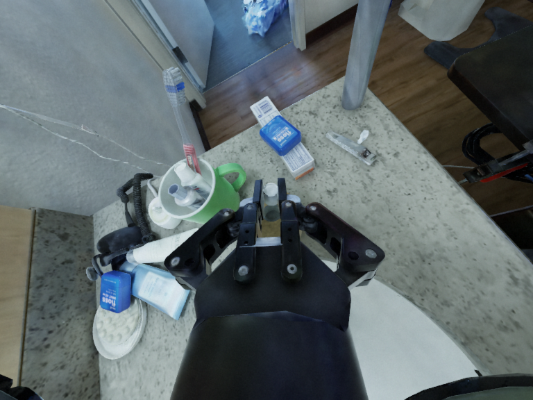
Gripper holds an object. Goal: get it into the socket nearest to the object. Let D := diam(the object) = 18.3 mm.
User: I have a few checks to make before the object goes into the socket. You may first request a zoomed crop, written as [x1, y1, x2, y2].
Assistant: [210, 160, 310, 260]
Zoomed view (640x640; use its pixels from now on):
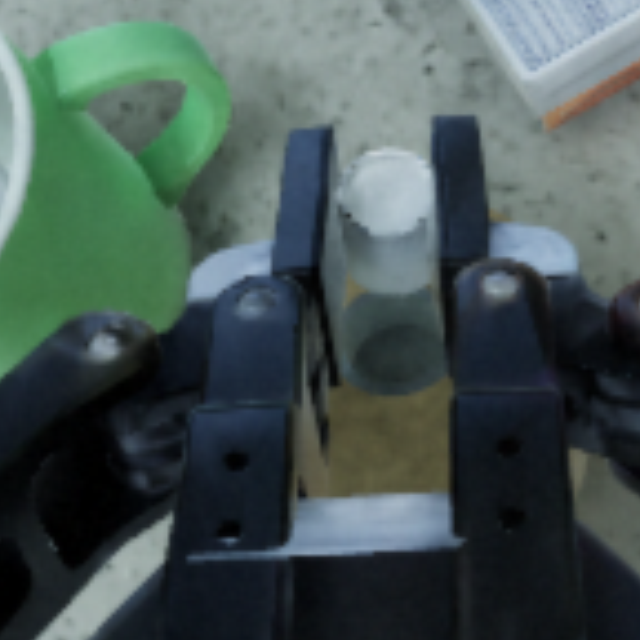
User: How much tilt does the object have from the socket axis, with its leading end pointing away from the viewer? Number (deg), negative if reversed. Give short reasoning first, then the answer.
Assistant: Leading end at (395, 246)
10 mm back along its center line: (390, 219)
If it were straight, that would be at (388, 209)
The difference has a component of 9.2 px toward the viewer
At about 5.07 px/mm, that's 9.2 / 5.07 = 1.8 mm
Its rear end leans asin(1.8 / 10) = 10° that way, so its leading end points away from the viewer
Final answer: +10
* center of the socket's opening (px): (395, 338)
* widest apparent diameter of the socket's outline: 107 px
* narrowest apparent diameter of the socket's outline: 90 px
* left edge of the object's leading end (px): (340, 256)
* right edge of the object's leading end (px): (450, 235)
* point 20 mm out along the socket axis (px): (383, 278)
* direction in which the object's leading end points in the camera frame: [0.10, 0.42, 0.90]
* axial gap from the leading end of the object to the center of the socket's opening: 28.8 mm
